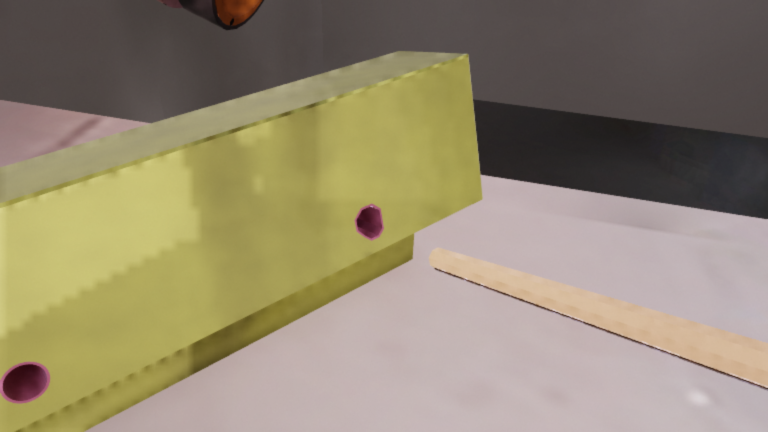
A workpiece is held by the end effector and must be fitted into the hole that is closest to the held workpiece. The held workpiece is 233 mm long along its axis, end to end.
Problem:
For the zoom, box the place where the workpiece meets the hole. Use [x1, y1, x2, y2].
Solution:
[310, 80, 560, 330]
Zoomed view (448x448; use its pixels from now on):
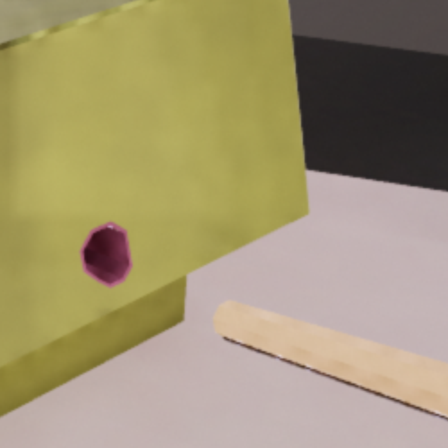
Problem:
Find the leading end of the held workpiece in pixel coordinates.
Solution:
[226, 322]
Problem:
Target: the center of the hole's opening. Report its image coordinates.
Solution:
[106, 256]
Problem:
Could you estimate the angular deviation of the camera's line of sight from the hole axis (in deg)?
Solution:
39°
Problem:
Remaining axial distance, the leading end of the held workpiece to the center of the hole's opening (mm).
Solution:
20.4 mm
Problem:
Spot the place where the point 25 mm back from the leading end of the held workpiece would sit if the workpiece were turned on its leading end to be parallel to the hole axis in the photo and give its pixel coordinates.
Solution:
[387, 390]
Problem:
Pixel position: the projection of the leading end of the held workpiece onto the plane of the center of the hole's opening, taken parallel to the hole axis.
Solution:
[125, 279]
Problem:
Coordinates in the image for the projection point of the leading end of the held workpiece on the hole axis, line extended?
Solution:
[207, 297]
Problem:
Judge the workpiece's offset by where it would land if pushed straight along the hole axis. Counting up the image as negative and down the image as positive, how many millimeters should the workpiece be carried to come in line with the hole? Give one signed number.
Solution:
-1.8 mm
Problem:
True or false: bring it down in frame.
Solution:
False
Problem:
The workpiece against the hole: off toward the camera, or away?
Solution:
away
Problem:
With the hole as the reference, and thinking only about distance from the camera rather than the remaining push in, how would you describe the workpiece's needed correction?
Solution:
Closer to the camera
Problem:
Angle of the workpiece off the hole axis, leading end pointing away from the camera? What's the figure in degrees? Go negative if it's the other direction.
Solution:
+3
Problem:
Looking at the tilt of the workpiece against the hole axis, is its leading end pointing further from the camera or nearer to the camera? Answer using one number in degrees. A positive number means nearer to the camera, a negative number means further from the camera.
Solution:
-3
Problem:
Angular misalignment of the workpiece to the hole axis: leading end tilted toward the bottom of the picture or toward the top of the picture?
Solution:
Down
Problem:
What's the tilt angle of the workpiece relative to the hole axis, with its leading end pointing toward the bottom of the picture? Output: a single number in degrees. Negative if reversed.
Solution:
+3
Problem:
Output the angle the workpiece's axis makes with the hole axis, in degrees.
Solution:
5°
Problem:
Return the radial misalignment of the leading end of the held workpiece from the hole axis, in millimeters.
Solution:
5.0 mm
